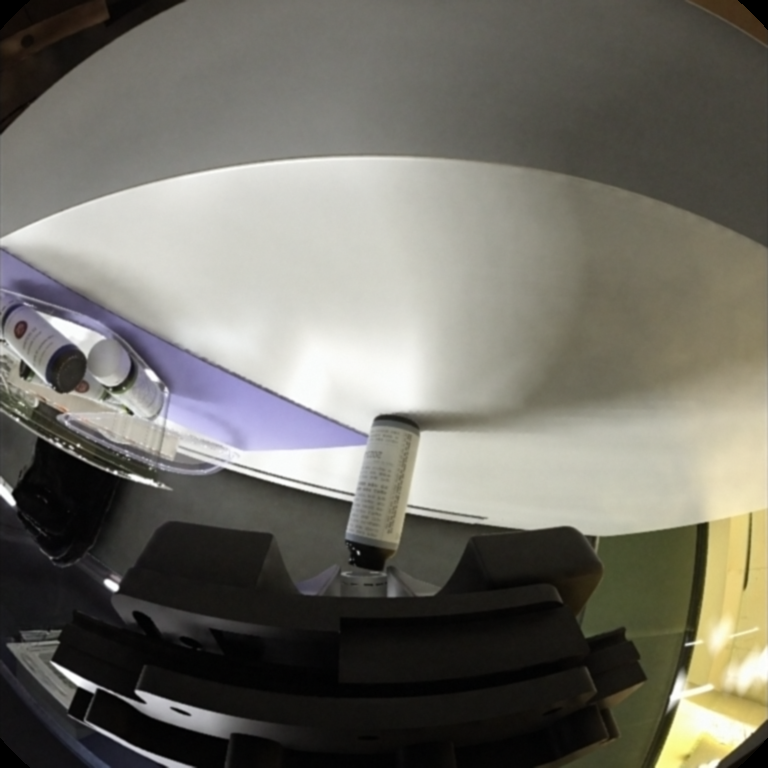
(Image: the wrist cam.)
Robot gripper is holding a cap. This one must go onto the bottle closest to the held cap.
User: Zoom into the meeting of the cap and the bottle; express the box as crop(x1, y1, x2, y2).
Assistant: crop(310, 550, 410, 650)
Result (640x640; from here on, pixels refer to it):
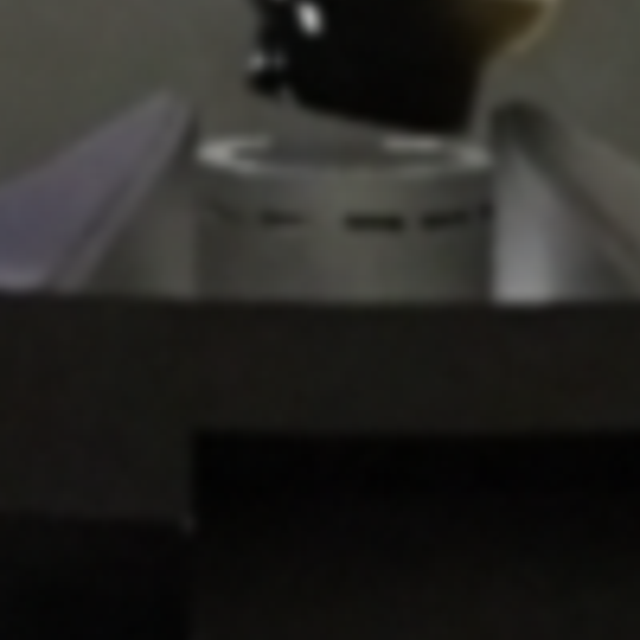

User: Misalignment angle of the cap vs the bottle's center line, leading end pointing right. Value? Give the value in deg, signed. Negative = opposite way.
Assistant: -12

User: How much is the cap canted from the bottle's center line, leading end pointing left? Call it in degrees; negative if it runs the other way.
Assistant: 12

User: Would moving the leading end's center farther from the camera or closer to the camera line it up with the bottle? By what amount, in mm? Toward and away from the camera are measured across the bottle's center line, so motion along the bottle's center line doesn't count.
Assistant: Unclear from this view: probably between 6.0 mm closer and 13.0 mm farther. I'd look again from closer, or from another side.

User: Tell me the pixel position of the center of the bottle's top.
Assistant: [357, 109]

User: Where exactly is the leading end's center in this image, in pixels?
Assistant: [345, 155]

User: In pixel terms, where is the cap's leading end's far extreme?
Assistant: [349, 138]

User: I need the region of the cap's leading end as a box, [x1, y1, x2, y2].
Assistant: [193, 137, 498, 175]

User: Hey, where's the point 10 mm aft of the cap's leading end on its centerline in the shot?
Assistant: [343, 290]

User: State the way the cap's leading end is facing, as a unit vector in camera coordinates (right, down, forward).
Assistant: [0.01, -0.92, 0.39]

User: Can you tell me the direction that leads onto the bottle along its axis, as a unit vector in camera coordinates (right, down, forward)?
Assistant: [0.21, -0.90, 0.39]

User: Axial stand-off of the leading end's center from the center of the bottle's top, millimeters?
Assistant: 3.5 mm

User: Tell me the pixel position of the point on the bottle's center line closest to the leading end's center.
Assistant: [346, 156]

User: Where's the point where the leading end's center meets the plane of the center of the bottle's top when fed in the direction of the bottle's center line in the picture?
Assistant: [356, 108]
